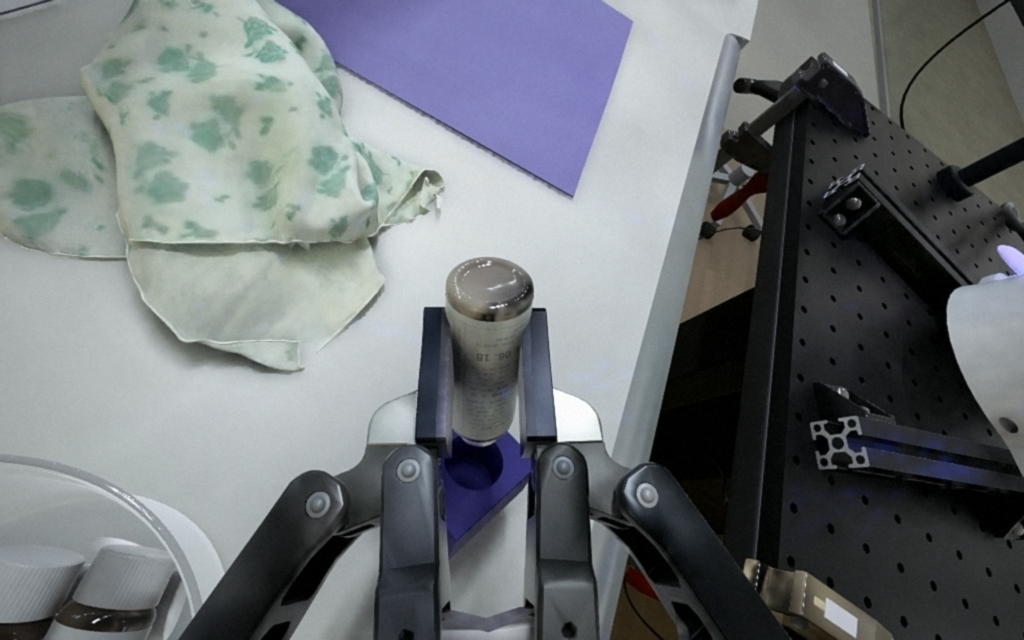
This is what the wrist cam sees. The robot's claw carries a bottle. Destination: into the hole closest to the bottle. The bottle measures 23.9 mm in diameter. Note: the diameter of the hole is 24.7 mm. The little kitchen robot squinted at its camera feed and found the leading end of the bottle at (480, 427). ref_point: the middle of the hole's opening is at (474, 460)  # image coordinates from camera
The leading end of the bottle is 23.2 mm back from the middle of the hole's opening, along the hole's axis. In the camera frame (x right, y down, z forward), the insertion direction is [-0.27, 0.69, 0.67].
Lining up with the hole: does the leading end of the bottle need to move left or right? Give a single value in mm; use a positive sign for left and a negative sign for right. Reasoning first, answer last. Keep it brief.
Leading end at (480, 427), hole at (474, 460)
Gap along the axis ≈ 23.2 mm
Pushed straight in, it lands at (467, 457)
Its miss has a component of 7.1 px left
Scale that way ≈ 2.45 px/mm
Offset = 7.1 / 2.45 = 2.9 mm
Final answer: -2.9
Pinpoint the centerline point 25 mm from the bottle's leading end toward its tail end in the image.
(483, 385)
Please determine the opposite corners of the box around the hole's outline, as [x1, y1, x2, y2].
[443, 433, 503, 489]
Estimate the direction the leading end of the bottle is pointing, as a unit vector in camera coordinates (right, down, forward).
[-0.09, 0.72, 0.69]
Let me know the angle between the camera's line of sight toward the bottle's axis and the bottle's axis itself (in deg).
33 degrees
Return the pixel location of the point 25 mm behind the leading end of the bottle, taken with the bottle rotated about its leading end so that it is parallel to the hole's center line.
(496, 388)
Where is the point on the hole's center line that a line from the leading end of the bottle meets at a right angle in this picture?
(487, 430)
